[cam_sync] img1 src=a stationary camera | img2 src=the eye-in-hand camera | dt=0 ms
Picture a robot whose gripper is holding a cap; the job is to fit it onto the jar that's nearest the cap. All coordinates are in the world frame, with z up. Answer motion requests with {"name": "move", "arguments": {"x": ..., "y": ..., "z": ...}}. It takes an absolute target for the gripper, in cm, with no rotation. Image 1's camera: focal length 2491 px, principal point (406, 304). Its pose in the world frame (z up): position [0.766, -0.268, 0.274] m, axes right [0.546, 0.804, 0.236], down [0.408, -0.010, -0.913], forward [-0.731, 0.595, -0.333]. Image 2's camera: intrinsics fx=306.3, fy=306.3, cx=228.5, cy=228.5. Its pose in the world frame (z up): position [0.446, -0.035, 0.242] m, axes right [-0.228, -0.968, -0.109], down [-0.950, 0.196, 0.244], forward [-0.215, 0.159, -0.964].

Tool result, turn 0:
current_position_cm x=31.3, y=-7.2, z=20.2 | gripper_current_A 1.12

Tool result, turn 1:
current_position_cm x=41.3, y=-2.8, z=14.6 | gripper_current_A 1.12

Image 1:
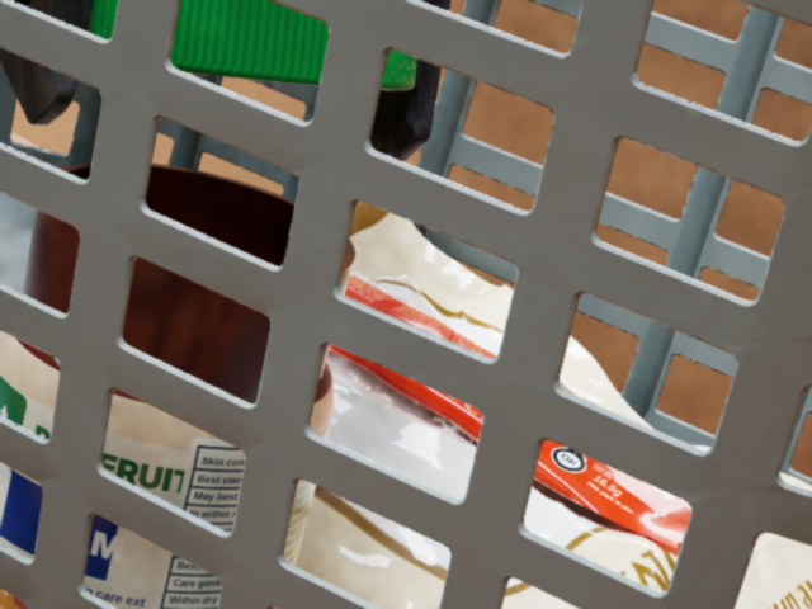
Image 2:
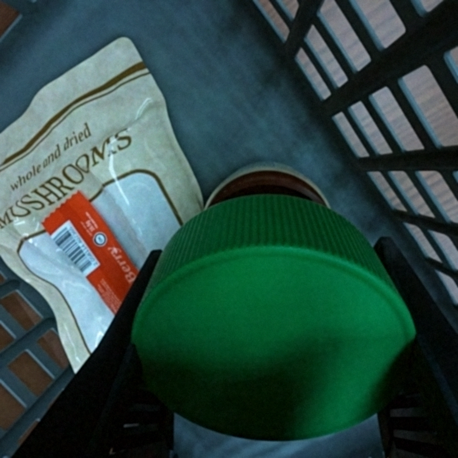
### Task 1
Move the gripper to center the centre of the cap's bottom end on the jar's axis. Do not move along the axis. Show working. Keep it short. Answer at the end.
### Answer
Now at x=41.3, y=-2.8, z=14.6
Move by x=0.4, y=-0.1, z=0.0
x: 41.3 + 0.4 = 41.7
y: -2.8 - 0.1 = -2.9
z: 14.6 + 0.0 = 14.6
Final answer: {"name": "move", "arguments": {"x": 41.7, "y": -2.9, "z": 14.6}}

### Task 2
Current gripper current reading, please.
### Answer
1.12 A
